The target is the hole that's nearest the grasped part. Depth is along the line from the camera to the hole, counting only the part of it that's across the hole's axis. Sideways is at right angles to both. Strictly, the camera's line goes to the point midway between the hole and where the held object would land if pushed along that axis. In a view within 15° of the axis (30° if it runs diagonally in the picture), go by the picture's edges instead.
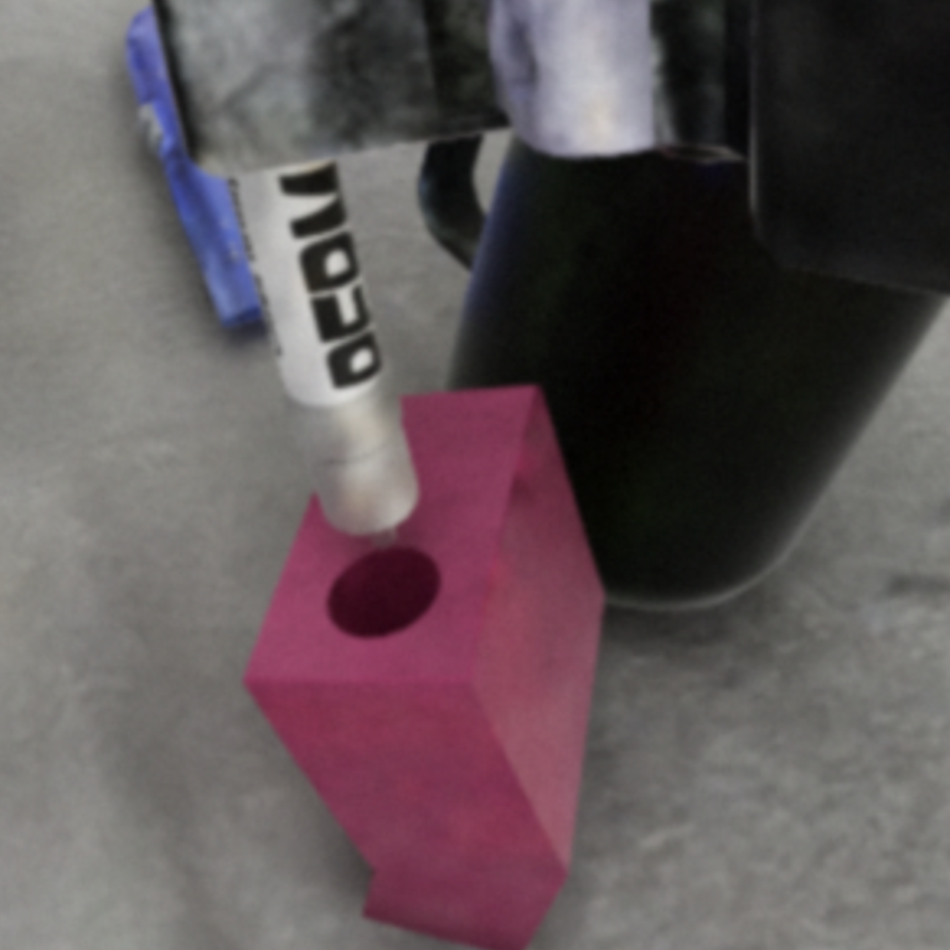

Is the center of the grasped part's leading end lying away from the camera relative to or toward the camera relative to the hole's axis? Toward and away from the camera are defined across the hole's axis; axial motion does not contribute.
Away
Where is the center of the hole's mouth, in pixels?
(383,591)
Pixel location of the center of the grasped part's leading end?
(385,545)
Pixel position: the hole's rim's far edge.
(366,554)
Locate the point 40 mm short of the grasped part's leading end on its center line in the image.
(302,261)
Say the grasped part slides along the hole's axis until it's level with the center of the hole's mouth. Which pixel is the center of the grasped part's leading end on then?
(391,558)
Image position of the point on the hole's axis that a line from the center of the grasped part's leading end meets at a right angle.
(376,578)
